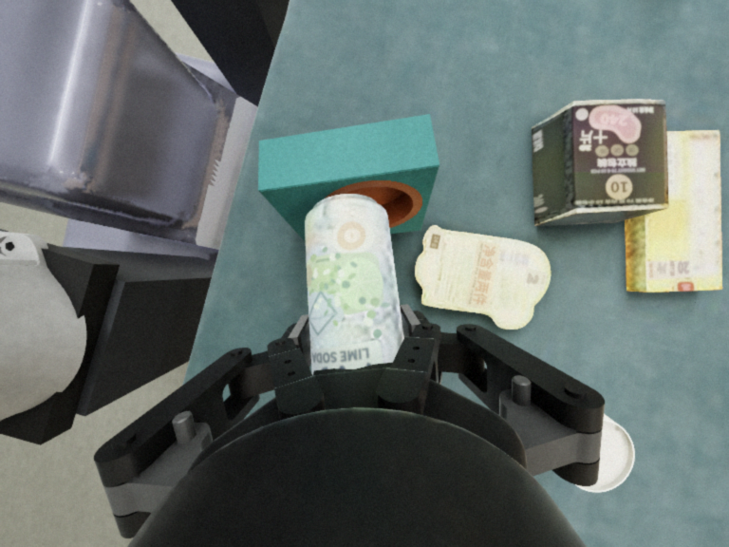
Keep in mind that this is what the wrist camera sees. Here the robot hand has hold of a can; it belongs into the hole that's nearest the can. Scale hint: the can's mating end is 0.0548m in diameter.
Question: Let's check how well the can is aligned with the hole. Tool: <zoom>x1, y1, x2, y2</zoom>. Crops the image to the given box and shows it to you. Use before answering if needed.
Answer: <zoom>190, 140, 480, 430</zoom>
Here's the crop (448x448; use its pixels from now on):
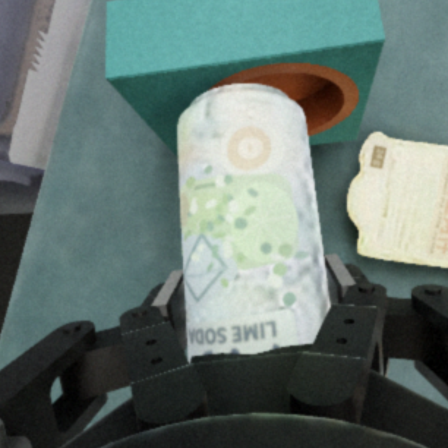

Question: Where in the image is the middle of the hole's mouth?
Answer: (278,110)

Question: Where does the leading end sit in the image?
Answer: (240,109)

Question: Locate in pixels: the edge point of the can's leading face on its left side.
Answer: (189,114)

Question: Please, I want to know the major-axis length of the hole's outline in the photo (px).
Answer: 132 px

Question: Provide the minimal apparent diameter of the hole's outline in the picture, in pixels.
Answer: 63 px

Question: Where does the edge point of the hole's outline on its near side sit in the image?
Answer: (278,72)

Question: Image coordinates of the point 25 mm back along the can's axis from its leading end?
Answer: (245,163)

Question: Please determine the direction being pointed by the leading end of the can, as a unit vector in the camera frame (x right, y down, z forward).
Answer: [-0.10, -0.97, 0.24]

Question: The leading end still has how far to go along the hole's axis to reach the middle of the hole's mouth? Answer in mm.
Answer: 4 mm

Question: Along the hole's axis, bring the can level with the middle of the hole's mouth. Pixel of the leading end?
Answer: (240,101)

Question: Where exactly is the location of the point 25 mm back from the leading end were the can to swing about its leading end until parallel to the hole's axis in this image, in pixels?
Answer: (245,163)

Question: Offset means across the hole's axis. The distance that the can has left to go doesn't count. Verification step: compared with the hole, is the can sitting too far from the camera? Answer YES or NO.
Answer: NO

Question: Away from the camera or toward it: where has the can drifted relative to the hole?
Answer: Toward it
